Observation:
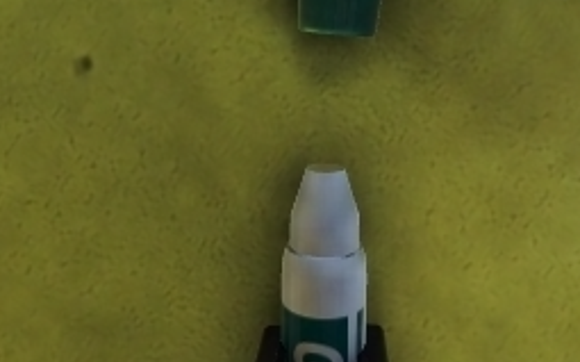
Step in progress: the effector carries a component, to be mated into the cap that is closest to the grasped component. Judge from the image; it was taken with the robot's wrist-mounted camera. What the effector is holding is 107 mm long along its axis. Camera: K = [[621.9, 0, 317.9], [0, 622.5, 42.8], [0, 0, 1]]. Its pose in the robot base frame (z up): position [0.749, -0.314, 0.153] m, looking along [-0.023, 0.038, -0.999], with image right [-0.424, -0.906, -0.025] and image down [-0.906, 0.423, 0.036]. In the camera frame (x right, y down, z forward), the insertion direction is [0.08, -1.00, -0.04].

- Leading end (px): (325, 167)
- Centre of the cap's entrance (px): (337, 33)
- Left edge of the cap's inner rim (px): (301, 30)
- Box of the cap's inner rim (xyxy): [301, 30, 372, 36]
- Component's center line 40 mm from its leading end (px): (323, 354)
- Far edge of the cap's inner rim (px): (337, 32)
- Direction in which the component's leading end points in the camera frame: [0.01, -1.00, -0.05]
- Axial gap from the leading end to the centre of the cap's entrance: 28 mm
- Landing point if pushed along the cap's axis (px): (336, 33)
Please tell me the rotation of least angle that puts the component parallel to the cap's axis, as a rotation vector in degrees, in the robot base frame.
[0, 0, -4]
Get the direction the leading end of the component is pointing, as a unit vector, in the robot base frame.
[0.90, -0.43, 0.01]
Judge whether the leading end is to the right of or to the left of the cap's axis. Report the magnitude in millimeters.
0 mm
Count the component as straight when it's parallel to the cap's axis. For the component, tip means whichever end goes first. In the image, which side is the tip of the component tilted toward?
Left
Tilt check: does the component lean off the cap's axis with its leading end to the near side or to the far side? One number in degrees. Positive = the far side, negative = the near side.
-1
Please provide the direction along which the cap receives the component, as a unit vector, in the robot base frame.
[0.87, -0.50, 0.01]
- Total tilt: 4°
